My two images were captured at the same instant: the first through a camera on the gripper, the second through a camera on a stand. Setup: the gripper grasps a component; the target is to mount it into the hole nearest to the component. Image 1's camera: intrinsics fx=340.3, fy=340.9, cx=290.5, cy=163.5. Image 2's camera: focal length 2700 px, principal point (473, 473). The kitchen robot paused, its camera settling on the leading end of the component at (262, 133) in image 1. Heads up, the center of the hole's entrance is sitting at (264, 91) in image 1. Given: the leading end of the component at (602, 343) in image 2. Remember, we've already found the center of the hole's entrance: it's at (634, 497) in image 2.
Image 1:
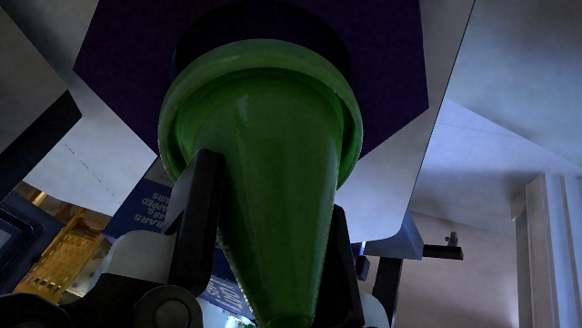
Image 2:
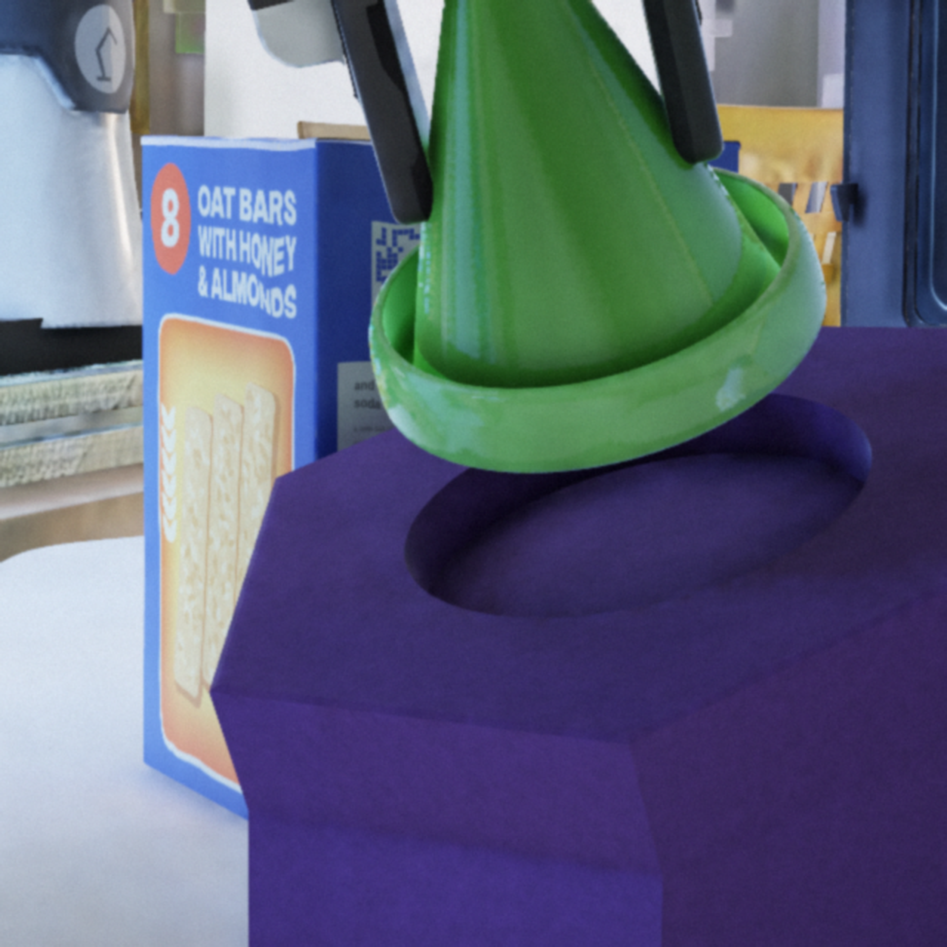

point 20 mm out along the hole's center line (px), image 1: (263, 122)
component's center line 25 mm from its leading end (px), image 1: (268, 179)
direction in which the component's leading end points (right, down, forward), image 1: [-0.14, -0.64, 0.75]
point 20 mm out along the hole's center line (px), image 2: (606, 384)
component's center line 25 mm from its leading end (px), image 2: (565, 204)
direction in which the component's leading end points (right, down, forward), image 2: [0.25, 0.80, 0.54]
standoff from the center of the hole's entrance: 27 mm
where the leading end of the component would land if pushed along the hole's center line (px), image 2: (641, 498)
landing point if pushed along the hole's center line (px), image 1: (263, 88)
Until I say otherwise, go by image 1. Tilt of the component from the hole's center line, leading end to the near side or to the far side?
far side
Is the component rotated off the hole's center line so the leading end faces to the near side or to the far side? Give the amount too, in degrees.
8° to the far side
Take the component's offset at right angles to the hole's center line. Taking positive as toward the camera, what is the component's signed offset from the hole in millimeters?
+1 mm
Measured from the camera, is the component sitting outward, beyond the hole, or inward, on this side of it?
Inward
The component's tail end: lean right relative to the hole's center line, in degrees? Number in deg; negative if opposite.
5
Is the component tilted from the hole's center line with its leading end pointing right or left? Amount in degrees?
5° left
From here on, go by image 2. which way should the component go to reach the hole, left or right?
left
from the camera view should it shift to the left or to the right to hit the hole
to the left
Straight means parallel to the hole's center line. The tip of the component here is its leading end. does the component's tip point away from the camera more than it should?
yes
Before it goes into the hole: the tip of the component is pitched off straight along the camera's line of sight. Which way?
Away from the lens
